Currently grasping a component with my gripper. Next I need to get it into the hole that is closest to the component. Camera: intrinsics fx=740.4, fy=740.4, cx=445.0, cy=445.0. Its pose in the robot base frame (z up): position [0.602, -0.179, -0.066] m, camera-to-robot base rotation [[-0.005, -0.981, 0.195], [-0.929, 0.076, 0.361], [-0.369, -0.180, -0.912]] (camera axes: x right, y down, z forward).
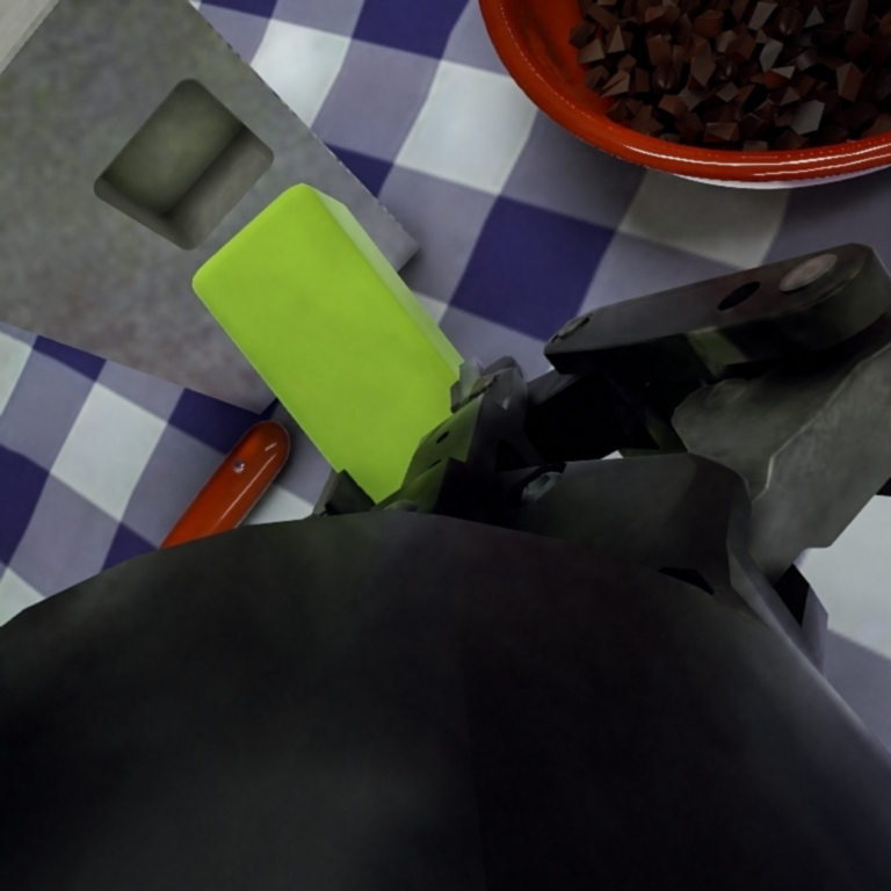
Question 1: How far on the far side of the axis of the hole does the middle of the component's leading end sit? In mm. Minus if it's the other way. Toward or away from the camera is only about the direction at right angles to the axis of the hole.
1.8
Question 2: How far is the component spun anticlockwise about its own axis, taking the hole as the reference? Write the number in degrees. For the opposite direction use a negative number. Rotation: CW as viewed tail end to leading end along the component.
2
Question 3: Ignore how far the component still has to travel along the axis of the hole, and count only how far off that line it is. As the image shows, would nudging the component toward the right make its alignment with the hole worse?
Yes
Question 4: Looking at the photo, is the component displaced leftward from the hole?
No
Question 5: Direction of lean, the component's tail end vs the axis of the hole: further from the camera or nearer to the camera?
Further
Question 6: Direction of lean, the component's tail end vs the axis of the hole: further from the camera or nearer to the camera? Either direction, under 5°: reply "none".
Further
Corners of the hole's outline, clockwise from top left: [187, 71], [279, 156], [191, 254], [86, 190]
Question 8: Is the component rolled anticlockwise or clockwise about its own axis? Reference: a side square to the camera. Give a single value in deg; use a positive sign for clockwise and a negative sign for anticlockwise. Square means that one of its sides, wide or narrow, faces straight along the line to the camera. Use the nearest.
-13
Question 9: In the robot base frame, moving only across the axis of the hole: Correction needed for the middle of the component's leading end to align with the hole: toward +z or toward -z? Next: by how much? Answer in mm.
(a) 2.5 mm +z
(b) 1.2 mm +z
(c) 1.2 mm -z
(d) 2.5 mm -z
a
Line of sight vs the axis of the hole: 41°
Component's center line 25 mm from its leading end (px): [335, 325]
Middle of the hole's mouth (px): [189, 172]
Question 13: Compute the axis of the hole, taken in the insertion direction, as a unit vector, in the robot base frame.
[0.77, 0.64, 0.00]
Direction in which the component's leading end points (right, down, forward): [-0.61, -0.79, -0.06]
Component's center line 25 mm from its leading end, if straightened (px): [326, 306]
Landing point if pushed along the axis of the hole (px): [207, 166]
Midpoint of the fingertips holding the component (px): [432, 441]
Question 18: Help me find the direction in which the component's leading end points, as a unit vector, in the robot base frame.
[0.77, 0.49, 0.42]
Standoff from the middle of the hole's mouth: 28.3 mm
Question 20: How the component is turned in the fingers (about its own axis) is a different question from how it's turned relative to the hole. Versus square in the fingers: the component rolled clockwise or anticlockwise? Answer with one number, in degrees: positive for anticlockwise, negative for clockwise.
1
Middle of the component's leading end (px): [267, 236]
